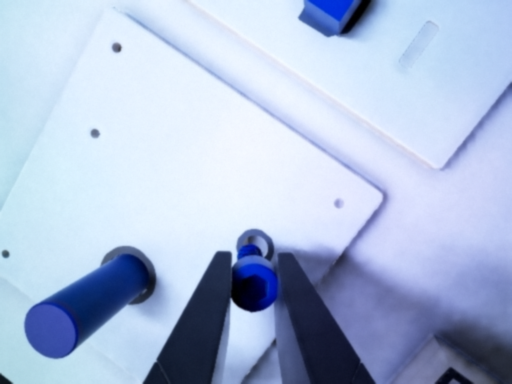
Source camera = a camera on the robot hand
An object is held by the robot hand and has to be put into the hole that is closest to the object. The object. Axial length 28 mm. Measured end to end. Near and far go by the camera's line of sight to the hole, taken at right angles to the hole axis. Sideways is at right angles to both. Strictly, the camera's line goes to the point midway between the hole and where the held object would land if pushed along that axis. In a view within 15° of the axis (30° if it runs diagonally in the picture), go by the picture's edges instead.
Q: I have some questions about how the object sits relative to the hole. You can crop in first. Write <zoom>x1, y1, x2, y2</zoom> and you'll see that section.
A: <zoom>190, 210, 290, 310</zoom>
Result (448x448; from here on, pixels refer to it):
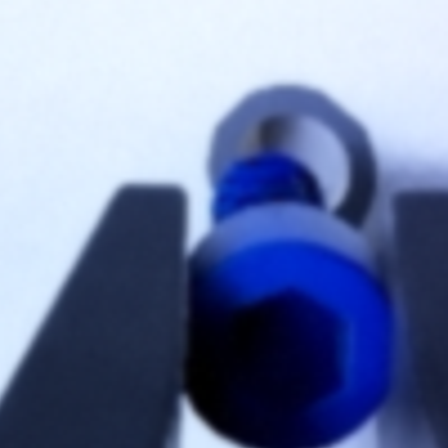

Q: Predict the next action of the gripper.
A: Tilt the object's back end 10° left and 8° to the far side, pivoting on its leading end. Then push it straight in.

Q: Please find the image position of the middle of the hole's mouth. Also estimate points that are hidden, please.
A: (291, 170)

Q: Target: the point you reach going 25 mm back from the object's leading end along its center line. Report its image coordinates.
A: (284, 330)

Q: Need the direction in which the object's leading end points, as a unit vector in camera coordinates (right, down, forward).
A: [-0.05, -0.12, 0.99]

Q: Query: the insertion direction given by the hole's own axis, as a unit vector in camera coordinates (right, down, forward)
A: [0.17, -0.14, 0.97]

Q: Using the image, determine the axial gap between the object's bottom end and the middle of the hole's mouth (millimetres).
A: 8.0 mm

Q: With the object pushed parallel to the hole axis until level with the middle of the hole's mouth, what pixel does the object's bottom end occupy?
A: (287, 173)
